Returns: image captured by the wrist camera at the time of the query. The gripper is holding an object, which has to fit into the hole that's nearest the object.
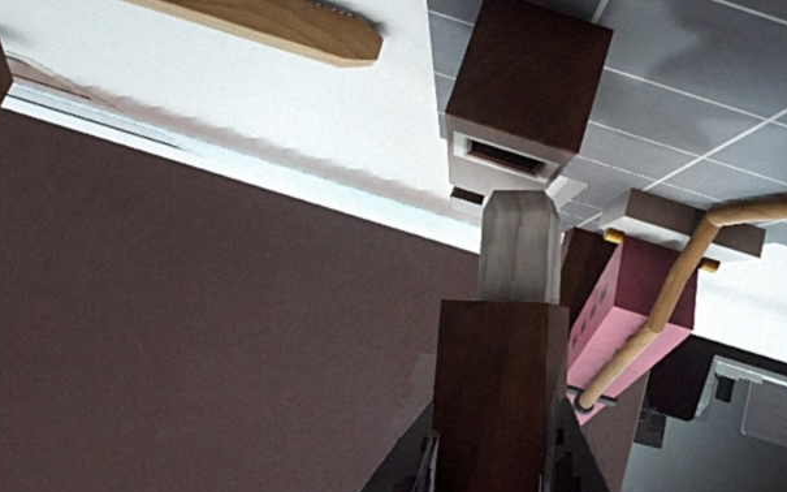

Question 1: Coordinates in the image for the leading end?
(524, 195)
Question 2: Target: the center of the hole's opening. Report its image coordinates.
(502, 159)
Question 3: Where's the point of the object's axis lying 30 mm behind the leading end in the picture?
(514, 405)
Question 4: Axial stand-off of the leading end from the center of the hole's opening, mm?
4.0 mm
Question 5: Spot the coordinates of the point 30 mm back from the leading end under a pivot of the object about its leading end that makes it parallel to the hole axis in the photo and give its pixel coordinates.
(464, 396)
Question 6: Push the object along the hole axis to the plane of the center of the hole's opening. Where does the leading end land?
(532, 171)
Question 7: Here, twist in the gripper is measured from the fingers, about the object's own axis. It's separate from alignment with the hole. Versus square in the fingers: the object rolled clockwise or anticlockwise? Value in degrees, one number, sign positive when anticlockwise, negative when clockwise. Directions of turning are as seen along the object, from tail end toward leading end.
8
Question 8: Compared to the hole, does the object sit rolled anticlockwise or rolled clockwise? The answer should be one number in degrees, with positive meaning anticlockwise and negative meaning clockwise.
17
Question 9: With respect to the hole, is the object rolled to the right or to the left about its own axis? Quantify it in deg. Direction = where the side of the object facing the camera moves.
Left, 17°
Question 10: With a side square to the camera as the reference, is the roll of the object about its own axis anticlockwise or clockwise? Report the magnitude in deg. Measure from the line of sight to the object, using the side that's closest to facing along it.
Anticlockwise, 12°
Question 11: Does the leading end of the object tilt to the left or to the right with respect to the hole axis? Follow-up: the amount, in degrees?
Left, 14°
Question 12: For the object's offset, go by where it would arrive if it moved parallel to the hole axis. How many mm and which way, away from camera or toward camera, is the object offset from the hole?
2.2 mm away from the camera.
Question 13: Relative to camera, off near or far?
Far
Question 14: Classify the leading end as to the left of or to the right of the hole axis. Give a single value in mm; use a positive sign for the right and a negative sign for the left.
4.9
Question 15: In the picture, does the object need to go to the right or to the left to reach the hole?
It needs to go to the left.
